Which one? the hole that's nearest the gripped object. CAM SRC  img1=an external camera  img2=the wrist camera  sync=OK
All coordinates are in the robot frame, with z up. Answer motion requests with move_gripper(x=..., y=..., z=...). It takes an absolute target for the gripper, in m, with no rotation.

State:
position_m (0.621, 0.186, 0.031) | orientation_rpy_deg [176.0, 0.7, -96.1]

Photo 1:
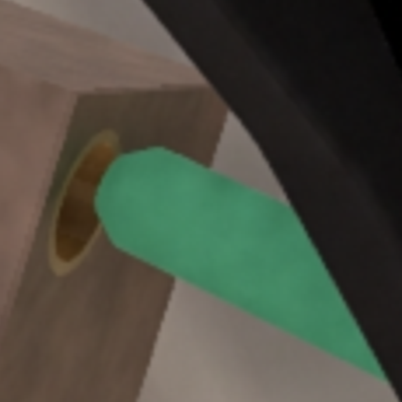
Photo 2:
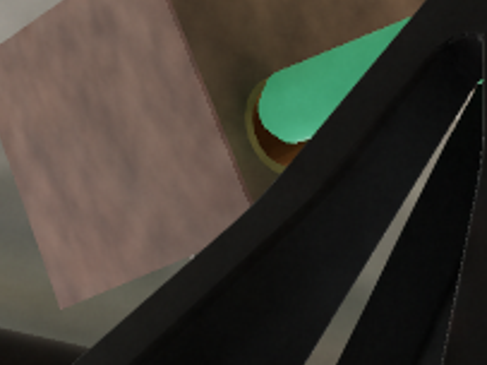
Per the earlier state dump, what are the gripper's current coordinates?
(0.621, 0.186, 0.031)
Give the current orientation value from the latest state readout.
[176.0, 0.7, -96.1]
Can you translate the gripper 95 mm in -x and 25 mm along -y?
move_gripper(x=0.526, y=0.161, z=0.031)
